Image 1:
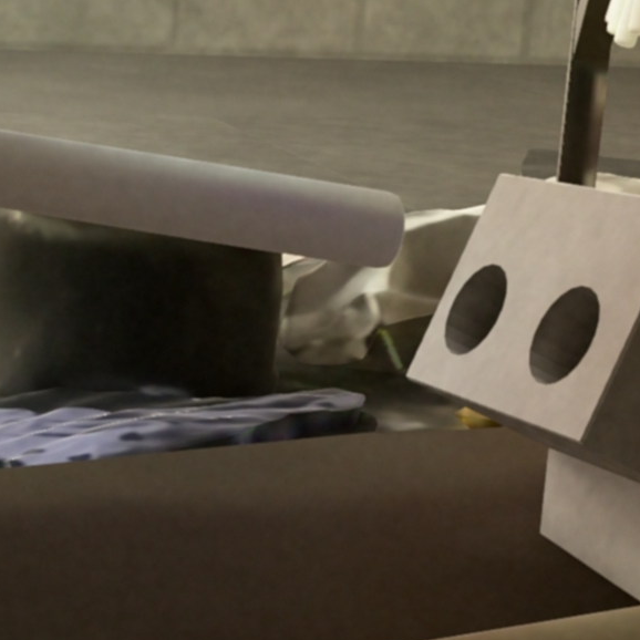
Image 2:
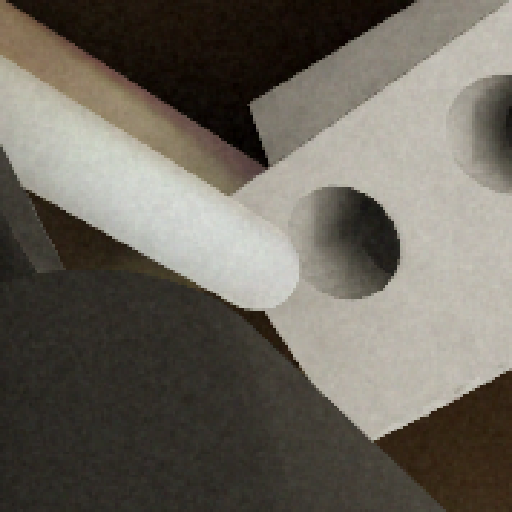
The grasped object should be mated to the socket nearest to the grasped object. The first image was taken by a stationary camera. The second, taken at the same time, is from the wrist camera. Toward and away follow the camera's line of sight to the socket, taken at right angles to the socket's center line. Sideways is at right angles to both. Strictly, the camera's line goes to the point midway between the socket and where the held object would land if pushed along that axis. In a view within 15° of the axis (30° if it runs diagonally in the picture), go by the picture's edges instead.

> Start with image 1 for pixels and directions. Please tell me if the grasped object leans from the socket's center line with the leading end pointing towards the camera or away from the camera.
Towards
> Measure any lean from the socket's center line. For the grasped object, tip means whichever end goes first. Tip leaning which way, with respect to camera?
Toward the camera.
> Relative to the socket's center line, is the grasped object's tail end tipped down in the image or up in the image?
Down
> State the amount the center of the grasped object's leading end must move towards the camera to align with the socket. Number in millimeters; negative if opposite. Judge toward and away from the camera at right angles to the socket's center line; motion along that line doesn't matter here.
1.3
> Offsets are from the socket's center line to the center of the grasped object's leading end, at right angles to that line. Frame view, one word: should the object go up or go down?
down
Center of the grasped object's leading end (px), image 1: (396, 232)
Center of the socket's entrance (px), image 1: (563, 335)
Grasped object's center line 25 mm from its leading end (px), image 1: (236, 206)
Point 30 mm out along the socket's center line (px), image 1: (414, 256)
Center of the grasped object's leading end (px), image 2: (262, 269)
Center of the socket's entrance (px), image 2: (341, 242)
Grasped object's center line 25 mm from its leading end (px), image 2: (173, 217)
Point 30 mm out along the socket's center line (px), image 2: (259, 258)
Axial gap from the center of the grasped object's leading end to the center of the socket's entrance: 34.0 mm
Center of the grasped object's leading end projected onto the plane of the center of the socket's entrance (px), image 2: (355, 250)
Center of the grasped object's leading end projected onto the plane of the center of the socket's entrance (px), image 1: (565, 322)
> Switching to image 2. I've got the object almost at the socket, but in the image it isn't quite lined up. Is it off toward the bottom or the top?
bottom
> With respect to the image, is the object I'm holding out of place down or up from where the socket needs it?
down
